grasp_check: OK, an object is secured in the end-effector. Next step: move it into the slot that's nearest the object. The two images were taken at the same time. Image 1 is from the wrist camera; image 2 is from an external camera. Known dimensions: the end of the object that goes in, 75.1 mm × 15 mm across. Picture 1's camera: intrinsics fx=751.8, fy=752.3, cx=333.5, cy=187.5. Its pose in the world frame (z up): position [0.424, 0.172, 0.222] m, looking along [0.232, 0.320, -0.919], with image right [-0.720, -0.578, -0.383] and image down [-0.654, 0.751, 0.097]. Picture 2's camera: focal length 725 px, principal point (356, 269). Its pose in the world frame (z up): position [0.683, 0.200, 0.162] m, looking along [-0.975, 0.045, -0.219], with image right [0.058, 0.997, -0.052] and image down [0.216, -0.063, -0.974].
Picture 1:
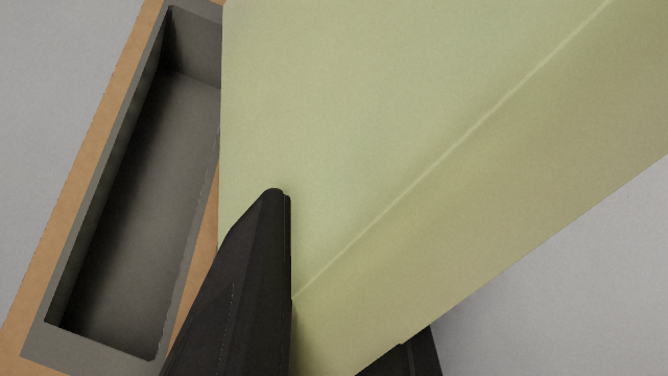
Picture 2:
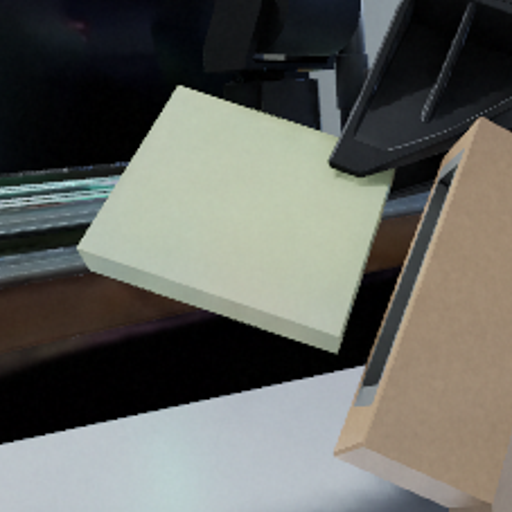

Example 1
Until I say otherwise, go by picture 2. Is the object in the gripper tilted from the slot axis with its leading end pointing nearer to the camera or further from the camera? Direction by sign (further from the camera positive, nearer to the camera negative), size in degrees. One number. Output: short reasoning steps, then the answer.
If it were straight, the object would be seen about 81° from end-on
It's seen about 93° from end-on
Its rear end leans 93 - 81 = 12° further from the camera, so its leading end points nearer to the camera
=> -12
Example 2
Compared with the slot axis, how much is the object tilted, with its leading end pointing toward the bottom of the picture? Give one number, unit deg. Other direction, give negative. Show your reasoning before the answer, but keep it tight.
Leading end at (369, 249)
50 mm back along its center line: (218, 206)
If it were straight, that would be at (223, 177)
The difference has a component of 29.6 px toward the bottom of the picture
At about 3.21 px/mm, that's 29.6 / 3.21 = 9.2 mm
Its rear end leans asin(9.2 / 50) = 11° that way, so its leading end points toward the top of the picture
=> -11
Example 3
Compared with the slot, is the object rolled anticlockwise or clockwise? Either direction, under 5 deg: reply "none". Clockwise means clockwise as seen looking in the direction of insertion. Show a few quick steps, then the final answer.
Across its leading end, its midline runs from (337, 349) to (396, 166)
Matched to the slot, that would run from (335, 357) to (399, 154)
So it's rolled about 10° anticlockwise
=> Anticlockwise
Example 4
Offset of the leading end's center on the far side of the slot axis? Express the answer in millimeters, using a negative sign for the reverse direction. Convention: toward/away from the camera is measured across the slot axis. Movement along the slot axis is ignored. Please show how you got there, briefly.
Picture 2: leading end at (369, 249), slot at (411, 271)
Picture 1: leading end at (260, 172), slot at (163, 150)
Let g be the gap along the axis, d the offset away from picture 2's camera, and s the offset downward in picture 2
s ≈ -0.3 mm
In picture 2 it looks 14.8 mm out along the axis: 0.98 g + 0.22 d = 14.8
In picture 1 it looks 15.1 mm across the axis (right is positive): 0.85 d + 0.53 s = 15.1
Solving: g = 11.1 mm, d = 18.0 mm
=> 18.0
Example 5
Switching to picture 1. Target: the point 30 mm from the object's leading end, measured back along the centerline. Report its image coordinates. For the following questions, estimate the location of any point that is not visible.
(371, 42)
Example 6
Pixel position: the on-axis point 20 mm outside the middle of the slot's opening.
(181, 66)
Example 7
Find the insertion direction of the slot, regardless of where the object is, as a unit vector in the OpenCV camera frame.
[-0.31, 0.60, 0.74]
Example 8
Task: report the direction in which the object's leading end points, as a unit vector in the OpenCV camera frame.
[-0.55, 0.56, 0.62]
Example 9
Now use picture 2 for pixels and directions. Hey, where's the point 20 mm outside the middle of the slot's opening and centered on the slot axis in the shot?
(350, 241)
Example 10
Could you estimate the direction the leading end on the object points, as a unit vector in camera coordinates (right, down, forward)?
[0.96, 0.27, -0.06]
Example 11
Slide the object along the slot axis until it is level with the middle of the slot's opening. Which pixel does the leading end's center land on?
(400, 264)
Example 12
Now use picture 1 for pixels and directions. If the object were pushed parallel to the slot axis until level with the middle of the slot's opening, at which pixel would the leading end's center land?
(244, 213)
